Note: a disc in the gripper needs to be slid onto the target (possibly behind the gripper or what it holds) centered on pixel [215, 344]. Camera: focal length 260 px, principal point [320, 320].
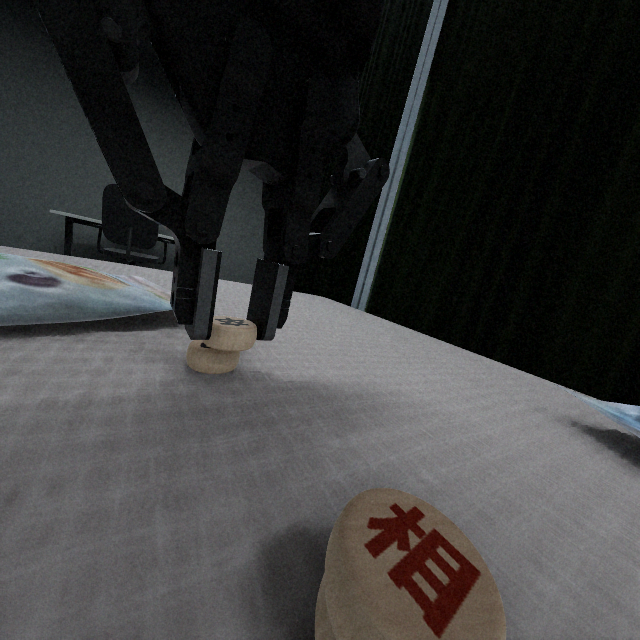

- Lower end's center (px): [228, 343]
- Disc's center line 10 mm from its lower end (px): [231, 323]
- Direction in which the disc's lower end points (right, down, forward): [-0.21, 0.96, 0.18]
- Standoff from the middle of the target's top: 3.9 mm
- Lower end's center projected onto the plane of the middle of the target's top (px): [227, 351]
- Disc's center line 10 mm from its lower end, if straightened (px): [231, 323]
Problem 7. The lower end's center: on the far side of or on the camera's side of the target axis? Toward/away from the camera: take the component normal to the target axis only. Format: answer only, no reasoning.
Camera's side
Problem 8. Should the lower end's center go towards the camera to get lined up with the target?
No
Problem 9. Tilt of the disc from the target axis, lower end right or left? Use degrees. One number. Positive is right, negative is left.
1
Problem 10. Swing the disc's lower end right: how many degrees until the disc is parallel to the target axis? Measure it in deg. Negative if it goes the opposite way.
-1
